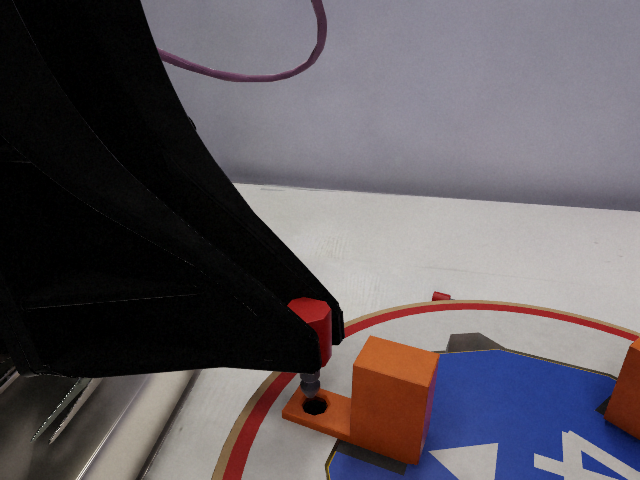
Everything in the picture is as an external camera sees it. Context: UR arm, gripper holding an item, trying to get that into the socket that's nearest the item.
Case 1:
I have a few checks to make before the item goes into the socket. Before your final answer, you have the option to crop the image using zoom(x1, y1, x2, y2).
zoom(280, 350, 380, 450)
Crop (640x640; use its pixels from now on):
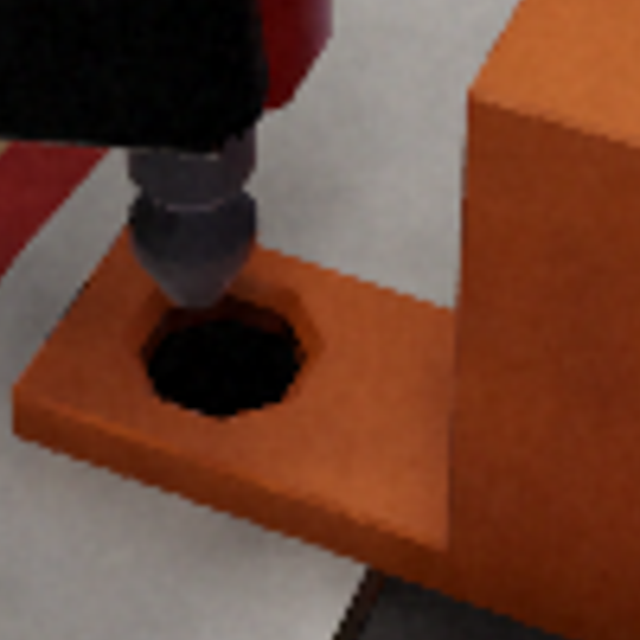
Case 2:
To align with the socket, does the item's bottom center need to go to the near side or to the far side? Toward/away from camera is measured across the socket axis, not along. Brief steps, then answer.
Bottom at [196, 293], socket at [223, 342]
Gap along the axis ≈ 4.8 mm
Pushed straight in, it lands at [196, 370]
Its miss has a component of 28.0 px to the near side
Scale that way ≈ 15.71 px/mm
Offset = 28.0 / 15.71 = 1.8 mm
Answer: far side
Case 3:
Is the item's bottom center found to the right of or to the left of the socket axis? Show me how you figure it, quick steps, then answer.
Bottom at [196, 293], socket at [223, 342]
Gap along the axis ≈ 4.8 mm
Pushed straight in, it lands at [196, 370]
Its miss has a component of 26.7 px left
Scale that way ≈ 20.87 px/mm
Offset = 26.7 / 20.87 = 1.3 mm
Answer: left
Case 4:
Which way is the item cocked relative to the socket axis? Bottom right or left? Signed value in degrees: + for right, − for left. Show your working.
Bottom at [196, 293]
10 mm back along its center line: [190, 129]
If it were straight, that would be at [195, 127]
The difference has a component of 5.7 px left
At about 21.99 px/mm, that's 5.7 / 21.99 = 0.3 mm
Its upper end leans asin(0.3 / 10) = 2° that way, so its bottom points right
Answer: 2
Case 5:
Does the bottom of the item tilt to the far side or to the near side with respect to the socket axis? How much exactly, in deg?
1 deg to the far side
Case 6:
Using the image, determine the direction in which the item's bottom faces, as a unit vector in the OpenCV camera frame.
[0.02, 0.90, 0.44]
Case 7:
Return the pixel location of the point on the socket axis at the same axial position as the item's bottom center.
[223, 266]
